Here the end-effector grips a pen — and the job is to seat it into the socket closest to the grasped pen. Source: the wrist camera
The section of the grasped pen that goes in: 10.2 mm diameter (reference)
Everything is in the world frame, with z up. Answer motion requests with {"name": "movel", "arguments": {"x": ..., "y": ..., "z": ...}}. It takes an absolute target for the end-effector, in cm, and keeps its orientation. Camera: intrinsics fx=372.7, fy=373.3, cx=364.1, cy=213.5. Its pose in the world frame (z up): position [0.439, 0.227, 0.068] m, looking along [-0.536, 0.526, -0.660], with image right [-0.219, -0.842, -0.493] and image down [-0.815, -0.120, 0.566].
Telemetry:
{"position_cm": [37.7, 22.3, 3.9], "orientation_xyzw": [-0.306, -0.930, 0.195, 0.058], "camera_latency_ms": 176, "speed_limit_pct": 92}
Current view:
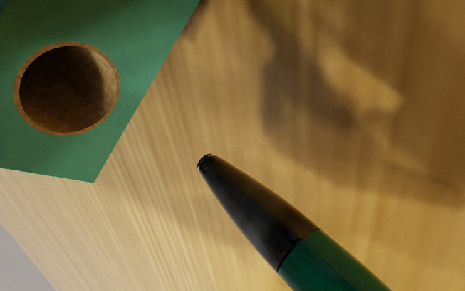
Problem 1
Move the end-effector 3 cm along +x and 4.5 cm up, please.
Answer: {"name": "movel", "arguments": {"x": 40.7, "y": 22.3, "z": 8.4}}

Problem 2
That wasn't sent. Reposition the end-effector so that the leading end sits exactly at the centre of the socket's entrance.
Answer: {"name": "movel", "arguments": {"x": 39.0, "y": 24.9, "z": 4.1}}
